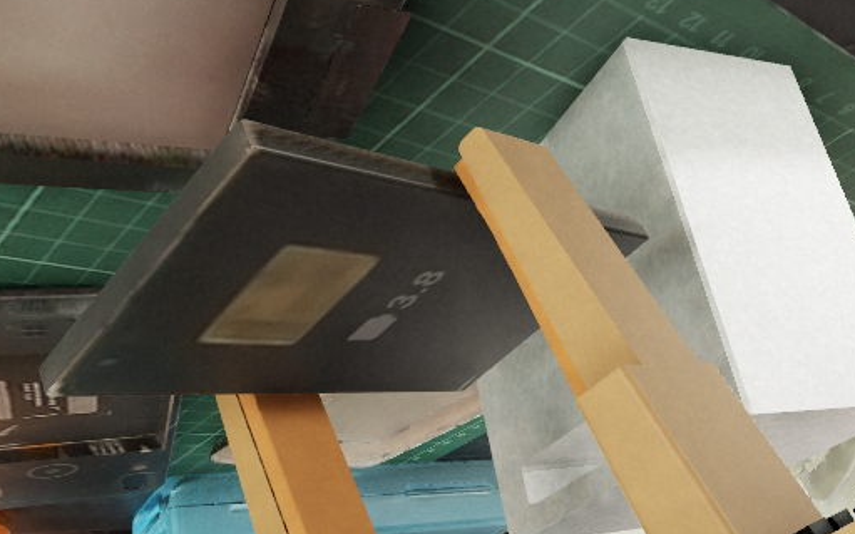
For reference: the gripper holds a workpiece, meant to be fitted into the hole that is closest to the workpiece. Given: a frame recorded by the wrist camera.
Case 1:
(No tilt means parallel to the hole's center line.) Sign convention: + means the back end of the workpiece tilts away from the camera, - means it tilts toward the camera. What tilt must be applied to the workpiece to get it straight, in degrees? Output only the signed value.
+22

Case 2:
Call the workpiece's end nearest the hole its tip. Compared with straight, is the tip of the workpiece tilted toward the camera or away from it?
The tip is tilted 22° away from the camera.

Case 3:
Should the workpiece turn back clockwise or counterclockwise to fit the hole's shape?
clockwise

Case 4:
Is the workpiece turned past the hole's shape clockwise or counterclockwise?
counterclockwise

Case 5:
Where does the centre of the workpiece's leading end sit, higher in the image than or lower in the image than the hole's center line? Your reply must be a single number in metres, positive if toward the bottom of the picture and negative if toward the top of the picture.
-0.0249

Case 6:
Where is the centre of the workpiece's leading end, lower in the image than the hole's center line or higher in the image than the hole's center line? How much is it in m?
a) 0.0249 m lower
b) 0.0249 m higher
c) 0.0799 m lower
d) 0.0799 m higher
b

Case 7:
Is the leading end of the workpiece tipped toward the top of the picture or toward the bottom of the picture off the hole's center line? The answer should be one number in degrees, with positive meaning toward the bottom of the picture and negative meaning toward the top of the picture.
1

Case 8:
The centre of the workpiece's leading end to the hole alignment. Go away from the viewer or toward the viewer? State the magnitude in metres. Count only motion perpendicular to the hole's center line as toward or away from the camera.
0.0163 m away

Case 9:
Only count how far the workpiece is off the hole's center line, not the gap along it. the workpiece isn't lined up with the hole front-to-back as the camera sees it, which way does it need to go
back, away from the camera
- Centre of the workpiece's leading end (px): (546, 310)
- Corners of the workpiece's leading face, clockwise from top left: (454, 372), (640, 217), (653, 239), (463, 392)
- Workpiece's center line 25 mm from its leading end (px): (448, 301)
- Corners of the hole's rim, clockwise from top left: (520, 465), (654, 373), (669, 423), (529, 507)
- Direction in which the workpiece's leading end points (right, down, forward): [0.62, 0.09, 0.78]
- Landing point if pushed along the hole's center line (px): (628, 310)
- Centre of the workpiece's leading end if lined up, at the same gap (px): (507, 453)
